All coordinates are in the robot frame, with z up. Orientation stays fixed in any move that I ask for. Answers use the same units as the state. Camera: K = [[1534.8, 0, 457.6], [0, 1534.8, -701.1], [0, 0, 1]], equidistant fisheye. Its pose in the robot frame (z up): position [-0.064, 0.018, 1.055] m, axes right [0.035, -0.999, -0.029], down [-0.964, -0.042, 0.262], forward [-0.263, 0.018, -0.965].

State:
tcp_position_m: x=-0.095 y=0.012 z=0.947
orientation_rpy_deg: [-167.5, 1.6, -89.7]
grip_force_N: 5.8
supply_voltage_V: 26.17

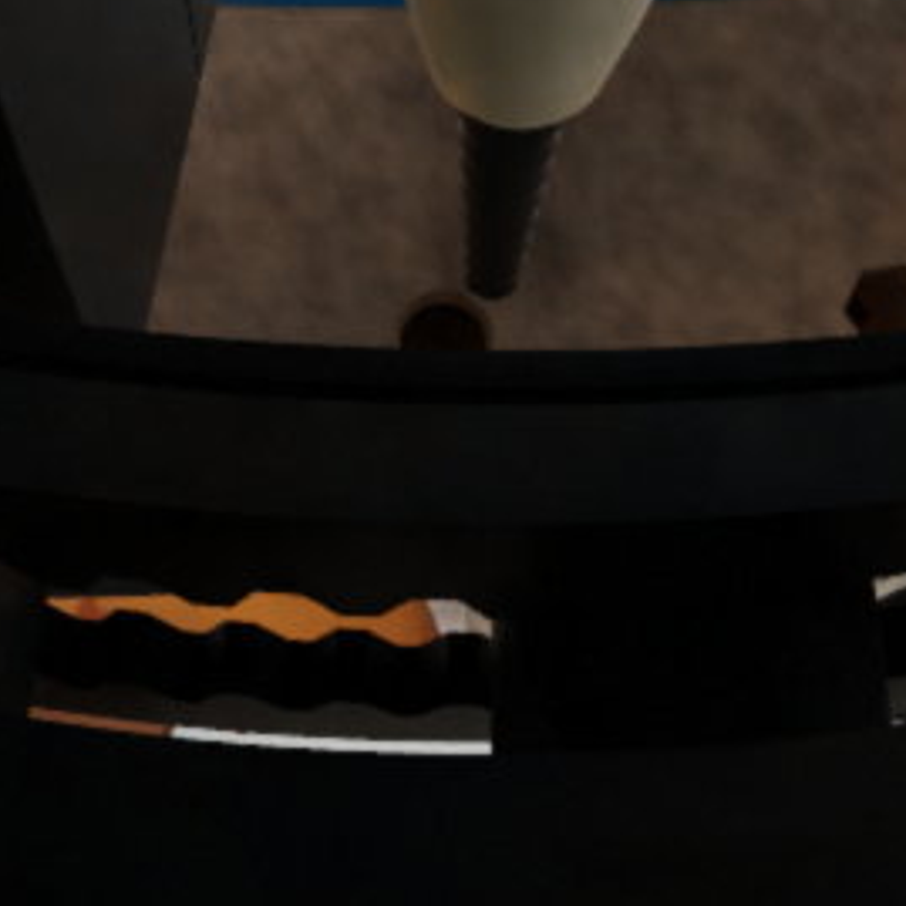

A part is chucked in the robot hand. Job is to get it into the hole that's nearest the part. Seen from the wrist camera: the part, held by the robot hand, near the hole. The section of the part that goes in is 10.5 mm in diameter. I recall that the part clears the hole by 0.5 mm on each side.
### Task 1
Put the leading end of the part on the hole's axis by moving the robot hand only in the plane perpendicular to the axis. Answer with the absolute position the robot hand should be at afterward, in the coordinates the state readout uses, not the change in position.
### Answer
x=-0.099 y=0.017 z=0.953
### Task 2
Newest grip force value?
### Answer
5.8 N
